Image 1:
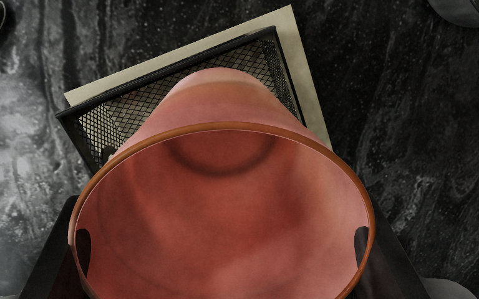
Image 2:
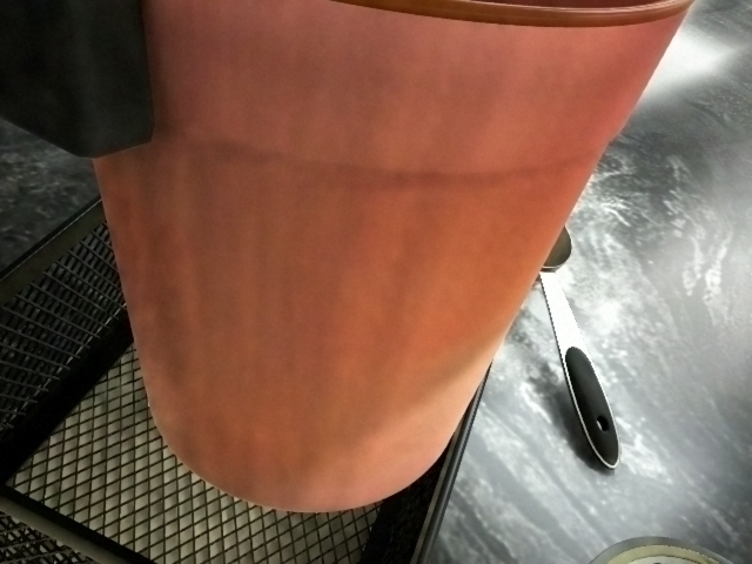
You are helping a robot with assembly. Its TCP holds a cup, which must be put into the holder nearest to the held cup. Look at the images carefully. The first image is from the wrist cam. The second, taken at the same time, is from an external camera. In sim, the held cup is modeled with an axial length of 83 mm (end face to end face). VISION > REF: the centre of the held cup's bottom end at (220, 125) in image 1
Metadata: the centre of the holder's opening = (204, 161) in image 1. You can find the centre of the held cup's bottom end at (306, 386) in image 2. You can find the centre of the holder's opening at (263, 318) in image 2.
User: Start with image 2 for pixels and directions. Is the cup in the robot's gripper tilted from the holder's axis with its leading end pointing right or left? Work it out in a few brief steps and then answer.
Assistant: Leading end at (306, 386)
50 mm back along its center line: (341, 150)
If it were straight, that would be at (375, 178)
The difference has a component of 40.2 px left
At about 7.04 px/mm, that's 40.2 / 7.04 = 5.7 mm
Its rear end leans asin(5.7 / 50) = 7° that way, so its leading end points right
So: Right

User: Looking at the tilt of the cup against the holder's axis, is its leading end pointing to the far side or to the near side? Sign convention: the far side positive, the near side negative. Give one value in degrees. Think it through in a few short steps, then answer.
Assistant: If it were straight, the cup would be seen about 37° from end-on
It's seen about 43° from end-on
Its rear end leans 43 - 37 = 6° to the far side, so its leading end points to the near side
So: -6

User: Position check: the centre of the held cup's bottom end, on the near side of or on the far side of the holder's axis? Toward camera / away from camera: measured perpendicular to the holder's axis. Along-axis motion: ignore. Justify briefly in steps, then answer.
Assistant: Image 2: leading end at (306, 386), holder at (263, 318)
Image 1: leading end at (220, 125), holder at (204, 161)
Let g be the gap along the axis, d the offset away from image 2's camera, and s the offset to the right in image 2
s ≈ 11.9 mm
In image 2 it looks -10.9 mm out along the axis: 0.66 g + 0.75 d - 0.05 s = -10.9
In image 1 it looks 6.8 mm across the axis (right is positive): -0.78 d - 0.63 s = 6.8
Solving: g = 5.2 mm, d = -18.3 mm
So: Near side
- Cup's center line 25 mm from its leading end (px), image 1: (221, 150)
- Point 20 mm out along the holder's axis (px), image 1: (204, 177)
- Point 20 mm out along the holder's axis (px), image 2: (279, 250)
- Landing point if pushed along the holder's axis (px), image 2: (301, 401)
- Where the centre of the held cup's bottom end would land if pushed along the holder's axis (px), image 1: (220, 122)

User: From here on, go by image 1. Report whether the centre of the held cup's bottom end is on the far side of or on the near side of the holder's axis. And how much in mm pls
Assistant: 20.3 mm to the near side

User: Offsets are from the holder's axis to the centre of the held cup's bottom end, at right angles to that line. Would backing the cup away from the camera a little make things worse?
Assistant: No

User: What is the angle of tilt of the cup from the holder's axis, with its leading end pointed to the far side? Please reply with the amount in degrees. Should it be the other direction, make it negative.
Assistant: -9

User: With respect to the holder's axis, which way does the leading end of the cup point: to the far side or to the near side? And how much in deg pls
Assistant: 9 deg to the near side
